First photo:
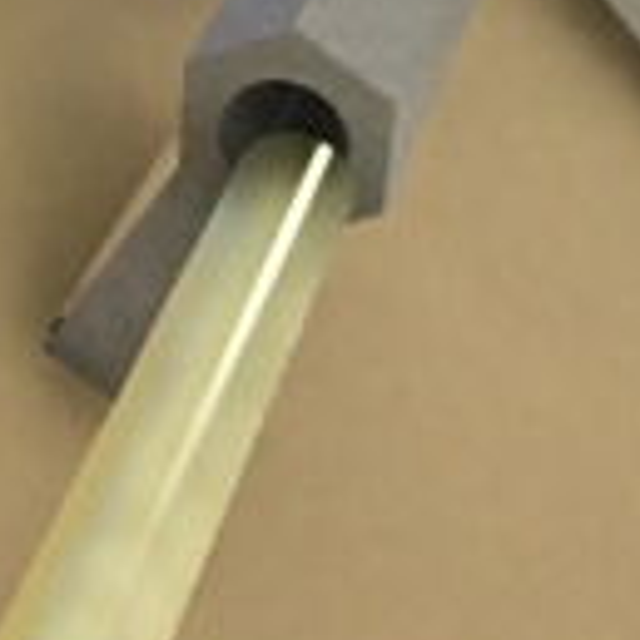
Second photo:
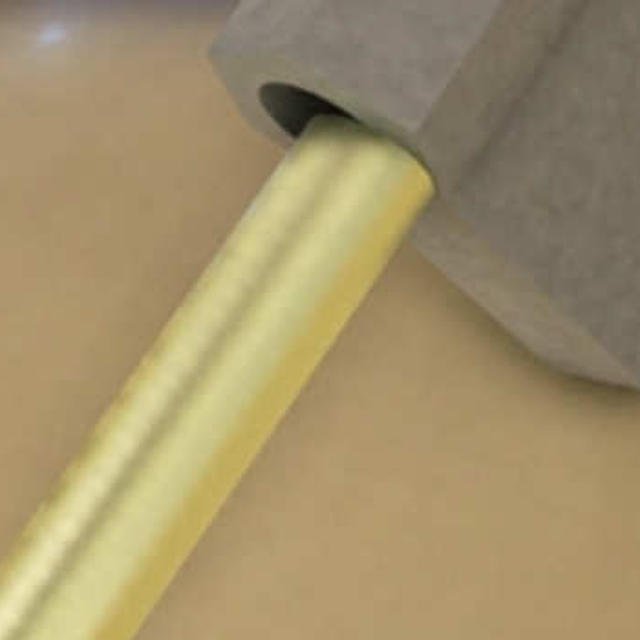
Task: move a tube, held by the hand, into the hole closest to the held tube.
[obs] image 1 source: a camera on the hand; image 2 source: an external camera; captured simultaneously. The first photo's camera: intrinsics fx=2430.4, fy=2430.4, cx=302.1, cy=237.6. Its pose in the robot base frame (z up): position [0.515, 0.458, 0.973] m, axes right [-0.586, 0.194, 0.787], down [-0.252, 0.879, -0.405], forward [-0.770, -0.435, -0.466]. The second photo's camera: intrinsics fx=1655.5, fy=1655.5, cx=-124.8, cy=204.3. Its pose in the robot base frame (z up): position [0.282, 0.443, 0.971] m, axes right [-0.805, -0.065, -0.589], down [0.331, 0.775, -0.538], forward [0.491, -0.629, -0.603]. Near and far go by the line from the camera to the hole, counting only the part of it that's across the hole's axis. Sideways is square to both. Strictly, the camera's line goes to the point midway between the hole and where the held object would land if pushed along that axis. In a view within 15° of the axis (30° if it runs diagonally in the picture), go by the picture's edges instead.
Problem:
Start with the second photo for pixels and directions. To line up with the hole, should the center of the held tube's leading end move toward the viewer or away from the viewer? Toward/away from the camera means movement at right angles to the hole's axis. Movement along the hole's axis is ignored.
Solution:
Away

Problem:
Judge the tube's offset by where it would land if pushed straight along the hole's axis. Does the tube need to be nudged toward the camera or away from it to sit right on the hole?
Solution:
Away from it
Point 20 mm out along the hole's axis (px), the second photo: x=207, y=302
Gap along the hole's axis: 0.6 mm
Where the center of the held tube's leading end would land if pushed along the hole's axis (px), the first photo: x=296, y=184
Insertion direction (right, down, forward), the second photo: [0.58, -0.80, 0.15]

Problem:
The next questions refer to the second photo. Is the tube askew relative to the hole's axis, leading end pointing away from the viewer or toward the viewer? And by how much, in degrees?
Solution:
1 deg away

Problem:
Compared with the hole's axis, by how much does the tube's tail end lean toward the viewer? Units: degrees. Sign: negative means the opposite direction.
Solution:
+1
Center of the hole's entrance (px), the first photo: x=283, y=141
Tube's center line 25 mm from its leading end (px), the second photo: x=219, y=377
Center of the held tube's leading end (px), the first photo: x=294, y=186
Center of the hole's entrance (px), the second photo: x=324, y=129
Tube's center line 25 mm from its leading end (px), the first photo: x=238, y=308

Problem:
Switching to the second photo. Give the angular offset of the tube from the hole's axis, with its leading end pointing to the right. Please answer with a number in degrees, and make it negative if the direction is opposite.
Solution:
+1

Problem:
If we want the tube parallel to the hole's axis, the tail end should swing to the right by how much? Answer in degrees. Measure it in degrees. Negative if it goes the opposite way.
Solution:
+1
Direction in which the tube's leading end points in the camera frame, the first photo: [0.22, -0.49, 0.85]

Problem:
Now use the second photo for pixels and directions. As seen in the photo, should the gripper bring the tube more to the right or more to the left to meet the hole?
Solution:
It should bring it more to the left.

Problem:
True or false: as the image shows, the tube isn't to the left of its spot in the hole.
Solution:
True
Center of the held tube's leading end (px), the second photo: x=370, y=158
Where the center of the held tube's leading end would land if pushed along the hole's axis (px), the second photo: x=374, y=152
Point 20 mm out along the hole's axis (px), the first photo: x=233, y=234

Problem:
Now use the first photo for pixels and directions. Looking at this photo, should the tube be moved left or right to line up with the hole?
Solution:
It should be moved left.

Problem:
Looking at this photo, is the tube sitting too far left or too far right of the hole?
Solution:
It's sitting too far right.
